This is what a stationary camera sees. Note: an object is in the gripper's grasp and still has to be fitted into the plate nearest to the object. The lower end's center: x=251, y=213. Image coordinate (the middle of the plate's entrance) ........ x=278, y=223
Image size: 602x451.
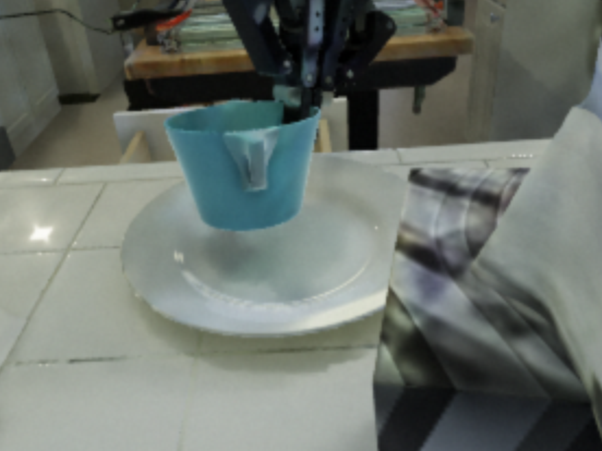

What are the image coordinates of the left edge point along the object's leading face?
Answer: x=200, y=217

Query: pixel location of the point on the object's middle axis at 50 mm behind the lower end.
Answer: x=243, y=139

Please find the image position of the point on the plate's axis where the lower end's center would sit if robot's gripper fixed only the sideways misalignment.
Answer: x=277, y=209

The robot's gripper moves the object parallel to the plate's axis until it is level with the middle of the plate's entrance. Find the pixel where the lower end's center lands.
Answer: x=252, y=227

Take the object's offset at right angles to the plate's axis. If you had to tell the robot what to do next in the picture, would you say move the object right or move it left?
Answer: I'd say move it right.

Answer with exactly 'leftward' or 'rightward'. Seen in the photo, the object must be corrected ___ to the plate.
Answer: rightward

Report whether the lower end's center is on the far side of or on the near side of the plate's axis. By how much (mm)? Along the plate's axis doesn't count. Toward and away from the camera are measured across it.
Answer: Can't tell exactly from this view: somewhere between 12.0 mm to the near side and 0.0 mm. I'd look again from closer, or from another side.

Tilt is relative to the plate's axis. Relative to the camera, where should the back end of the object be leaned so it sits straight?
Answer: Toward the camera

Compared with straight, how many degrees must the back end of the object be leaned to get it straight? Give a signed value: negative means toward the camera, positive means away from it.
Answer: -11°
